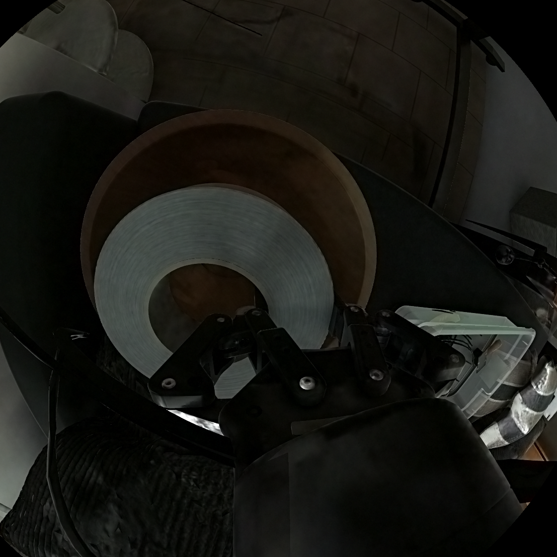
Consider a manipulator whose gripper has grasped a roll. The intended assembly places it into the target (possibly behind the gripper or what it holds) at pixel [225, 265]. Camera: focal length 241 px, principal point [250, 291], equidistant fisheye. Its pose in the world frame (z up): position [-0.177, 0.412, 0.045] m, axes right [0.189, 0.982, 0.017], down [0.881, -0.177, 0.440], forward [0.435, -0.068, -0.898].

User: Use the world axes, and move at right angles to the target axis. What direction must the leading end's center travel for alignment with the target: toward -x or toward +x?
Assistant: +x

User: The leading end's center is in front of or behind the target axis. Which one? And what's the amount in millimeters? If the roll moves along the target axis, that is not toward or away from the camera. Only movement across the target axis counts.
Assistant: In front, 11.7 mm

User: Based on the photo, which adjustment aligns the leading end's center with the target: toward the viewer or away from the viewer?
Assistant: Away

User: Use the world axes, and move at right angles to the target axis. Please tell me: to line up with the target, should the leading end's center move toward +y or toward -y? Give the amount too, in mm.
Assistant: -y, 2.0 mm

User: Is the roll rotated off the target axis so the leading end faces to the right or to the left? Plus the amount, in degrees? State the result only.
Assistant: Left, 1°

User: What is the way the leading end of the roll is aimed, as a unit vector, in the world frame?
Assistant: [-0.03, 0.00, -1.00]

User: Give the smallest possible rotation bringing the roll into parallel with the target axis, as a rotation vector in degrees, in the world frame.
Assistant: [0, -2, 0]

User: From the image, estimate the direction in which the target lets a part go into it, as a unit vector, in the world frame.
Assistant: [0.00, 0.00, -1.00]
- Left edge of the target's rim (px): [120, 240]
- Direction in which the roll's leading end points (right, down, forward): [-0.02, -0.47, 0.88]

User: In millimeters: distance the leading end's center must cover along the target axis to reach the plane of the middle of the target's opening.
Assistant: Unclear from this far: about 63 to 90 mm. A closer look would help.
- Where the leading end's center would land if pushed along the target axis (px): [224, 255]
